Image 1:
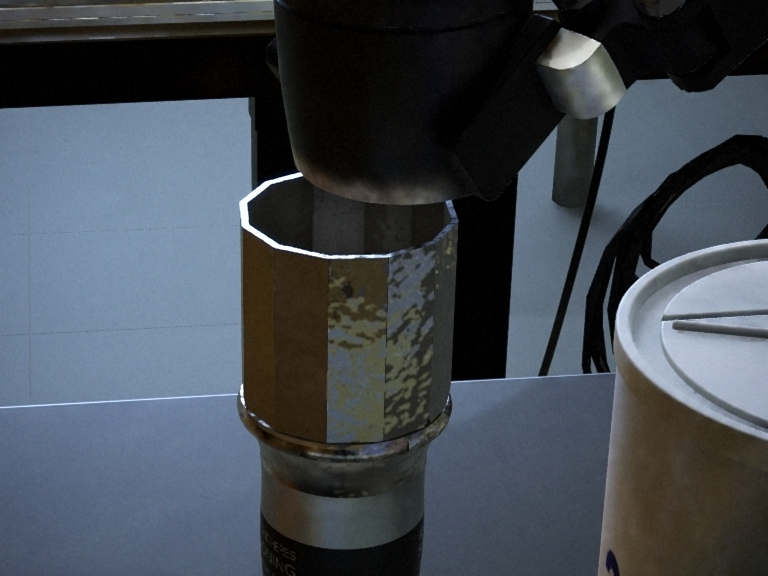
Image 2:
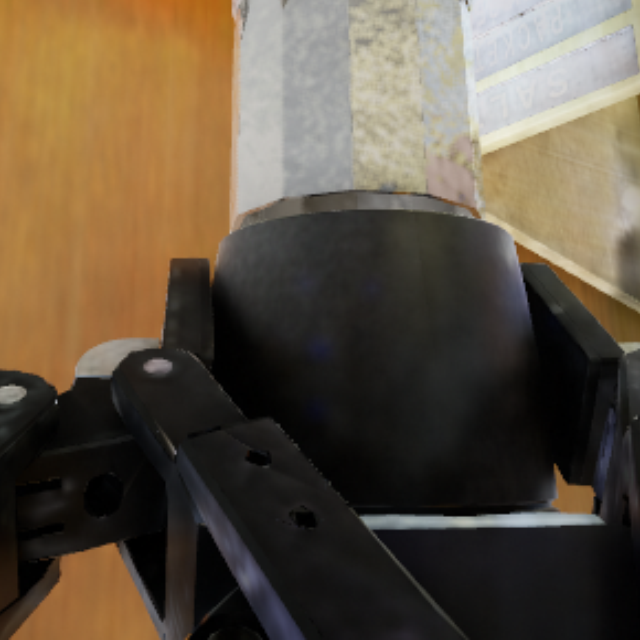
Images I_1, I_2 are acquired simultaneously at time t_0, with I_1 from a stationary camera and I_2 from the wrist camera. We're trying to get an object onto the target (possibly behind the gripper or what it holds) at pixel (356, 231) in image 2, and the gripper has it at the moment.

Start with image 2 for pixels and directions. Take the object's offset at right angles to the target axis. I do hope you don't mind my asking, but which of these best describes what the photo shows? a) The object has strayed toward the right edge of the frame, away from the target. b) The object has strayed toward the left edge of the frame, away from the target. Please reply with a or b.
a
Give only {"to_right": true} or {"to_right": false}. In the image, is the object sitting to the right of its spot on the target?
{"to_right": true}
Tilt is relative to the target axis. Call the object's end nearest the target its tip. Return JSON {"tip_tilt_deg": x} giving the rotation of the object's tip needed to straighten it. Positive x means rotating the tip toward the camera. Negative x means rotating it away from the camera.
{"tip_tilt_deg": -3}
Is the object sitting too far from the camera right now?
No
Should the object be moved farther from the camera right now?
Yes
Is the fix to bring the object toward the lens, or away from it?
Away from the lens, 18.3 mm.
